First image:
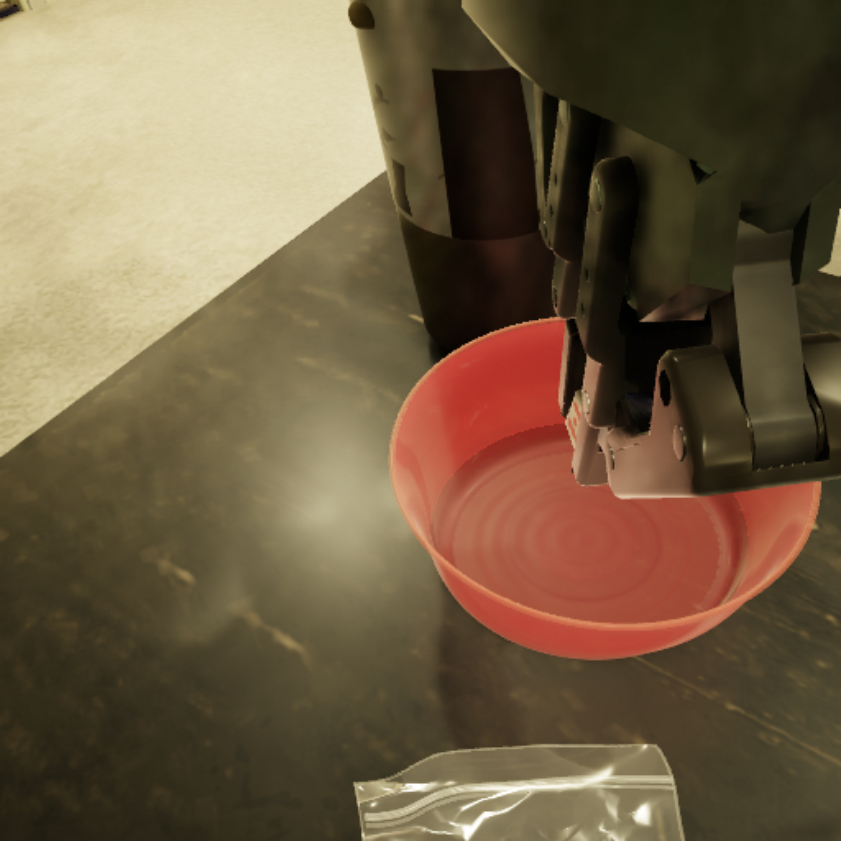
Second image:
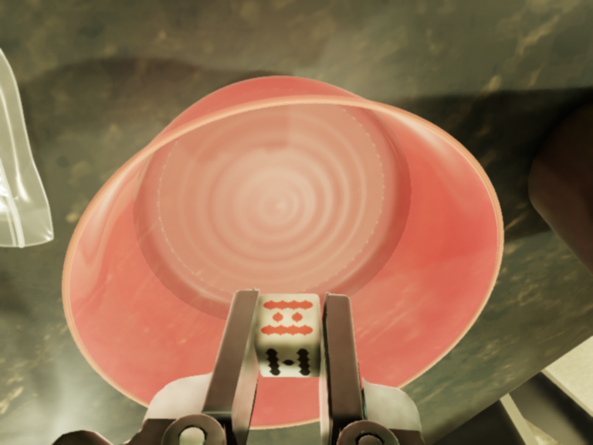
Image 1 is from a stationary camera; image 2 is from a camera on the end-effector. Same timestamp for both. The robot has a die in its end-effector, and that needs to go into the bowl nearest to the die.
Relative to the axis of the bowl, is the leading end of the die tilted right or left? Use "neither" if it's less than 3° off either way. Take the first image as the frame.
Left
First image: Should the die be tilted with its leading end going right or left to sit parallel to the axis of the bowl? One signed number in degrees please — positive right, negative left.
+11
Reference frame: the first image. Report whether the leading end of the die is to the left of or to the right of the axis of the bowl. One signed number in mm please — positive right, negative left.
0
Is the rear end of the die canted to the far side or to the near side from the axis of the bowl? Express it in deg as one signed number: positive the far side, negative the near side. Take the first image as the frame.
-9
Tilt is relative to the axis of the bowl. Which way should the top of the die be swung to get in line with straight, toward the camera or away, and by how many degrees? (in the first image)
Away from the camera, 9°
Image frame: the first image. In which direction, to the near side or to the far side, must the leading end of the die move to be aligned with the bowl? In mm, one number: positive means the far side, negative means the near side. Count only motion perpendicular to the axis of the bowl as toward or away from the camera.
+2
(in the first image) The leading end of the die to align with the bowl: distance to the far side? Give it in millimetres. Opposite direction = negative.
+2
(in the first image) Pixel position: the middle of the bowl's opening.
(596,444)
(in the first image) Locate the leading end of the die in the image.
(598,441)
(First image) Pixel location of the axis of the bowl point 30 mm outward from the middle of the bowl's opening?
(604,365)
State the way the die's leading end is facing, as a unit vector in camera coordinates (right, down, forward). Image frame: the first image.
[-0.08, 0.56, 0.82]
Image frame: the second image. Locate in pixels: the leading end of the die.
(291,310)
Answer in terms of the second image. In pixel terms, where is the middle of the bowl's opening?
(295,302)
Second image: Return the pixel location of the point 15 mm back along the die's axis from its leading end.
(288,359)
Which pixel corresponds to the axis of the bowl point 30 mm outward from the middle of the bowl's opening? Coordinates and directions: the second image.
(317,395)
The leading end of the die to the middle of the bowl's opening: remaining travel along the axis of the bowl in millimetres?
3 mm
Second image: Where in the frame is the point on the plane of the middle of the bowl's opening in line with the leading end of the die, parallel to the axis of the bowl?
(289,302)
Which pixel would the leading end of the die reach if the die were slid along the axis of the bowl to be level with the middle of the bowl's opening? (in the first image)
(597,448)
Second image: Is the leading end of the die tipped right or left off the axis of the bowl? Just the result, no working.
Right
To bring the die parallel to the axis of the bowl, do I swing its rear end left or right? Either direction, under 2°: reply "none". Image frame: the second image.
Right
